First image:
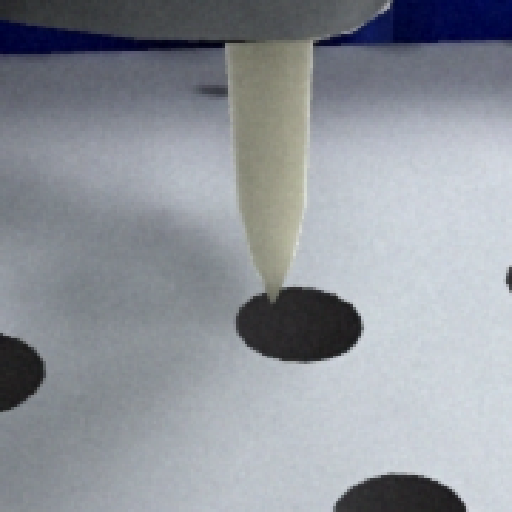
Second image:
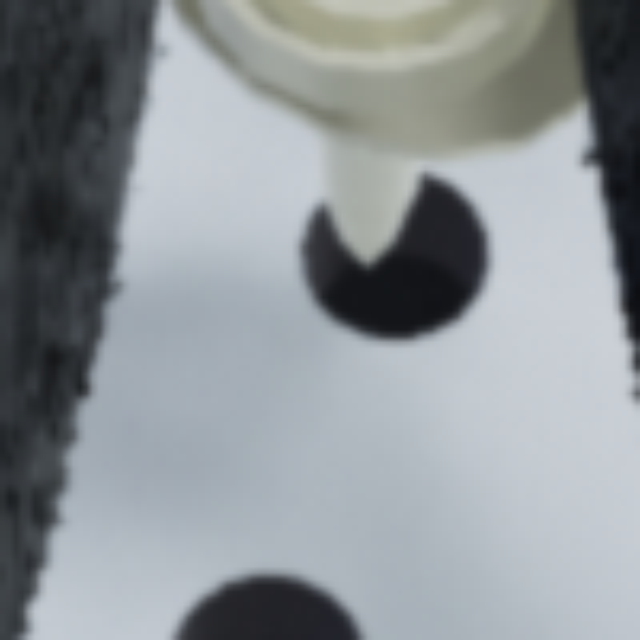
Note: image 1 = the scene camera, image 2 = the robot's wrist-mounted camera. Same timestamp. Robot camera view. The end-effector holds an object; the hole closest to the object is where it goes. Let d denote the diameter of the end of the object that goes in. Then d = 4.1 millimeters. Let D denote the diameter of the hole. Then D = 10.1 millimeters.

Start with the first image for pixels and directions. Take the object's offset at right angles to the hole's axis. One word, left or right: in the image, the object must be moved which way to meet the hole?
right
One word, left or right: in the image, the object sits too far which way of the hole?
left
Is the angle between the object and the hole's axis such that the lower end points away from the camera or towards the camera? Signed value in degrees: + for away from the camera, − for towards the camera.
1
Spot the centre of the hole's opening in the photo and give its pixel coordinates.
(300, 324)
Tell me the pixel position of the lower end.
(273, 305)
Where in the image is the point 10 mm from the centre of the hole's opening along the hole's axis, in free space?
(298, 232)
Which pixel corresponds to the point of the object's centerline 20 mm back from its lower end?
(269, 107)
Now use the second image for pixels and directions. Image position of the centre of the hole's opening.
(395, 253)
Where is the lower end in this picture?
(366, 266)
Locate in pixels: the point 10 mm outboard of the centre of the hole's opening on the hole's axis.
(395, 171)
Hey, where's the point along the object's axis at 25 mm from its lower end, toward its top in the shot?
(372, 42)
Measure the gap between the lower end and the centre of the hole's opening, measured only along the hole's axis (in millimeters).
1.7 mm
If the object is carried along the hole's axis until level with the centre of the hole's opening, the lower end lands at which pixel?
(366, 279)
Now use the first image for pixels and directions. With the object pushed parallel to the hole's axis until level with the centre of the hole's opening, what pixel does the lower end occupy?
(273, 319)
